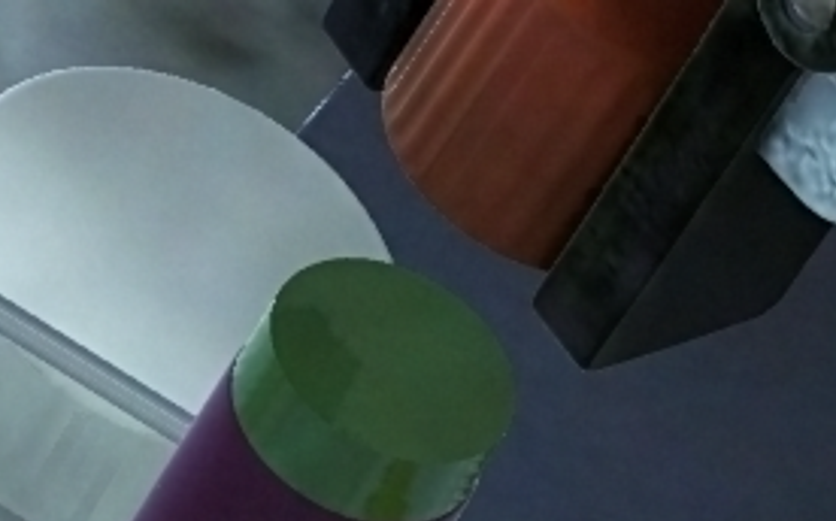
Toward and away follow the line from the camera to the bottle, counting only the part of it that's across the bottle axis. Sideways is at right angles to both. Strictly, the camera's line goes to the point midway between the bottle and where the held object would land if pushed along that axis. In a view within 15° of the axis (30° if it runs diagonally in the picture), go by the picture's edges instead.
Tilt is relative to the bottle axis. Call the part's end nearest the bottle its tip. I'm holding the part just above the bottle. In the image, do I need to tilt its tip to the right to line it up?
Yes

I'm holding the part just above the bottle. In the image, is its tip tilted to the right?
No

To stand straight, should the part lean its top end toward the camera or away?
toward

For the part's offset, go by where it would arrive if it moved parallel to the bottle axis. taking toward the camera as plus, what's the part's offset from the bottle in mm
-2.0 mm

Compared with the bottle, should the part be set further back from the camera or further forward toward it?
Further forward
